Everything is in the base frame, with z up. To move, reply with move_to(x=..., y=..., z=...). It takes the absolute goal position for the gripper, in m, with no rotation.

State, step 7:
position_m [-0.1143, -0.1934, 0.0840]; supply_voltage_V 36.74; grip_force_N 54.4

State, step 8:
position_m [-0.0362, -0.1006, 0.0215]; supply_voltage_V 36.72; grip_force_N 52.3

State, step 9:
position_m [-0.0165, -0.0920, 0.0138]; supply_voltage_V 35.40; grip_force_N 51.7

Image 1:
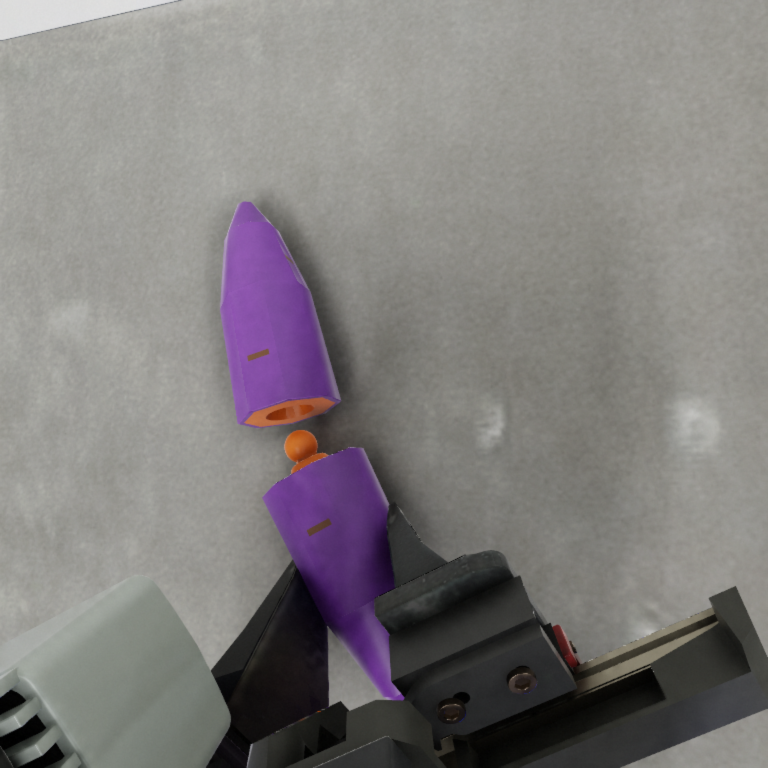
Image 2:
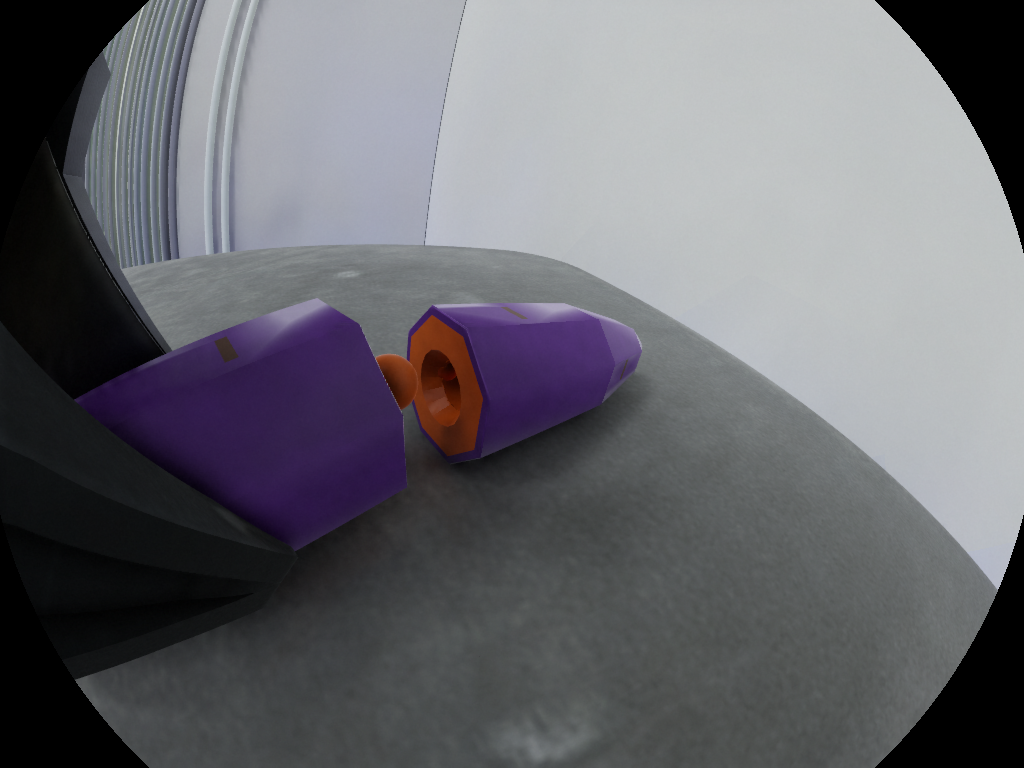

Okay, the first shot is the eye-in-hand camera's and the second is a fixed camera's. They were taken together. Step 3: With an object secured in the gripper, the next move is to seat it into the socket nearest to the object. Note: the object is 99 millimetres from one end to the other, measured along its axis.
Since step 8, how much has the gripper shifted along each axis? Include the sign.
[0.0197, 0.0086, -0.0077]

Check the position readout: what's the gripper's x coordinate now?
-0.0165

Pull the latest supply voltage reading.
35.40 V

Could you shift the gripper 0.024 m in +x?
move_to(x=0.0075, y=-0.0920, z=0.0138)
